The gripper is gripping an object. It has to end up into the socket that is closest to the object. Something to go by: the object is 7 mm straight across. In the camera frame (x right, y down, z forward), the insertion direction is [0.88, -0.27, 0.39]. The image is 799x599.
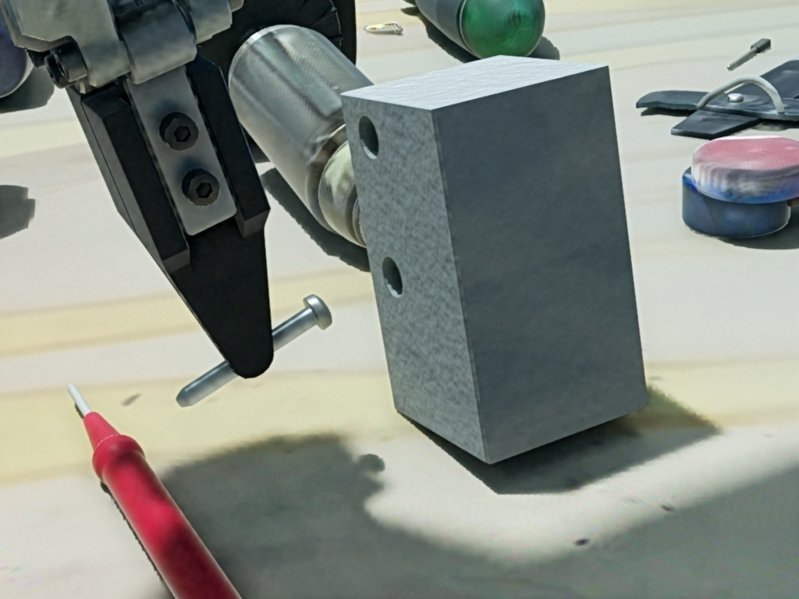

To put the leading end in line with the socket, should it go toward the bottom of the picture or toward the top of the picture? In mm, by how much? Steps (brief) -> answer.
Leading end at (325, 306), socket at (392, 277)
Gap along the axis ≈ 15.3 mm
Pushed straight in, it lands at (398, 284)
Its miss has a component of 9.0 px toward the bottom of the picture
Scale that way ≈ 5.31 px/mm
Offset = 9.0 / 5.31 = 1.7 mm
=> 1.7 mm up
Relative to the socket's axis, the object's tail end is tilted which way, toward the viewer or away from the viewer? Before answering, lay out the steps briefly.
If it were straight, the object would be seen about 70° from end-on
It's seen about 80° from end-on
Its tail end leans 80 - 70 = 10° away from the viewer, so its leading end points toward the viewer
=> Away
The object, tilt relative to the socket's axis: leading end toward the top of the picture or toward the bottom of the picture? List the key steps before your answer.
Leading end at (325, 306)
30 mm back along its center line: (187, 397)
If it were straight, that would be at (171, 353)
The difference has a component of 47.3 px toward the bottom of the picture
At about 5.64 px/mm, that's 47.3 / 5.64 = 8.4 mm
Its tail end leans asin(8.4 / 30) = 16° that way, so its leading end points toward the top of the picture
=> Up
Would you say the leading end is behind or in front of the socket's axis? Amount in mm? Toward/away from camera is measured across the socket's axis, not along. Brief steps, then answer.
Leading end at (325, 306), socket at (392, 277)
Gap along the axis ≈ 15.3 mm
Pushed straight in, it lands at (398, 284)
Its miss has a component of 4.1 px toward the viewer
Scale that way ≈ 2.07 px/mm
Offset = 4.1 / 2.07 = 2.0 mm
=> 2.0 mm in front
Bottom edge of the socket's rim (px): (398, 297)
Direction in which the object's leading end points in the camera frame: [0.82, -0.54, 0.21]
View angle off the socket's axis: 67°
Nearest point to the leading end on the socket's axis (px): (319, 298)
